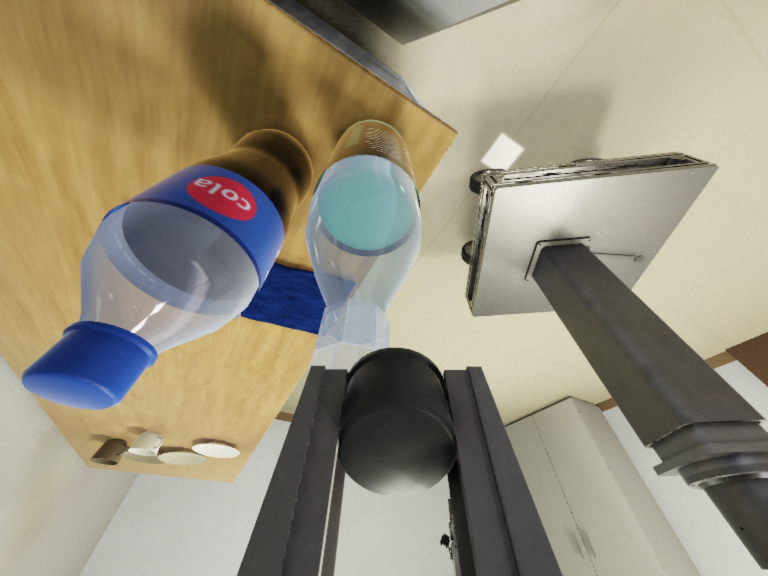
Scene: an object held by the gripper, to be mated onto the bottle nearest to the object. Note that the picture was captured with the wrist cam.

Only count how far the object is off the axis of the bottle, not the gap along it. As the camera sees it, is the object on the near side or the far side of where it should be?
the far side

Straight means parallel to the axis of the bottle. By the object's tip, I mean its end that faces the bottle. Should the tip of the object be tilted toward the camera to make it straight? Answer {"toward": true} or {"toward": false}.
{"toward": true}

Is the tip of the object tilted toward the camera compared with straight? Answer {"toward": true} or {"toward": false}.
{"toward": false}

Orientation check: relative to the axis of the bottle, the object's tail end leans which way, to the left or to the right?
left

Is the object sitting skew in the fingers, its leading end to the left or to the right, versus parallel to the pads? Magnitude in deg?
1° left

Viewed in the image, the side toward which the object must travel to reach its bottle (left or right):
Left

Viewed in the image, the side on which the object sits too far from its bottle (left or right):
Right
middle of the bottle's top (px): (349, 365)
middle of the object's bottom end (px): (394, 392)
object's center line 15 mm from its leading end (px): (395, 424)
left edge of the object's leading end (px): (343, 390)
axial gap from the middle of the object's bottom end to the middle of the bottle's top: 9.5 mm
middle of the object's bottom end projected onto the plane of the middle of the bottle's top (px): (393, 369)
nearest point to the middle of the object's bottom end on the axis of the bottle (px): (346, 389)
